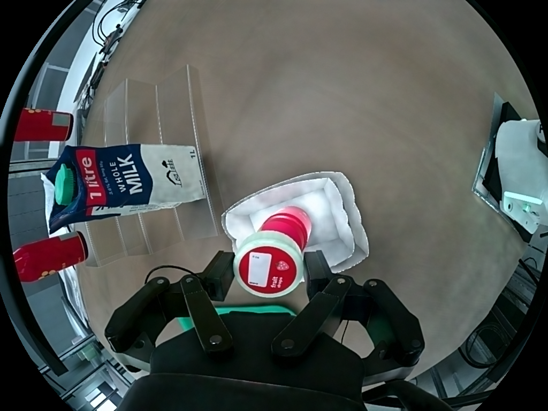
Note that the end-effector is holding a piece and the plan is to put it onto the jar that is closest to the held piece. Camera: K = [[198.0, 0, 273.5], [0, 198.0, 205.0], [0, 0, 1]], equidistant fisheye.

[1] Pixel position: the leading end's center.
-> (269, 260)

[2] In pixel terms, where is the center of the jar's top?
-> (277, 245)

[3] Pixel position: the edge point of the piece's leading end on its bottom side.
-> (269, 286)

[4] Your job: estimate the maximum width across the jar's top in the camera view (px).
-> 50

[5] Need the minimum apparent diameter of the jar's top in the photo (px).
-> 45

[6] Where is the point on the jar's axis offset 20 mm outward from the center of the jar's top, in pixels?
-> (271, 252)

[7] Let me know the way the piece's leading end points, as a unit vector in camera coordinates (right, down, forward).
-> [0.04, -0.25, 0.97]

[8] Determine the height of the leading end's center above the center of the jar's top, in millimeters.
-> 26.2

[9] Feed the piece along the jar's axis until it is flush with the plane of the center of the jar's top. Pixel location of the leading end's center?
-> (276, 249)

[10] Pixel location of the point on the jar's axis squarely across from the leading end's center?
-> (269, 255)

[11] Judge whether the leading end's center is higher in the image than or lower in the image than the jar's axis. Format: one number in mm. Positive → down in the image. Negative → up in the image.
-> 4.5

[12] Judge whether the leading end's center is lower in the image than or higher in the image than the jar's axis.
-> lower

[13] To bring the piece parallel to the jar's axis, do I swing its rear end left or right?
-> left

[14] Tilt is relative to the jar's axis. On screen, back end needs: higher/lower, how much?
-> Higher, 6°

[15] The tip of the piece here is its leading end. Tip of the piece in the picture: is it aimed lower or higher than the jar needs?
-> higher

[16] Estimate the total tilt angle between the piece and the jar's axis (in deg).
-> 14
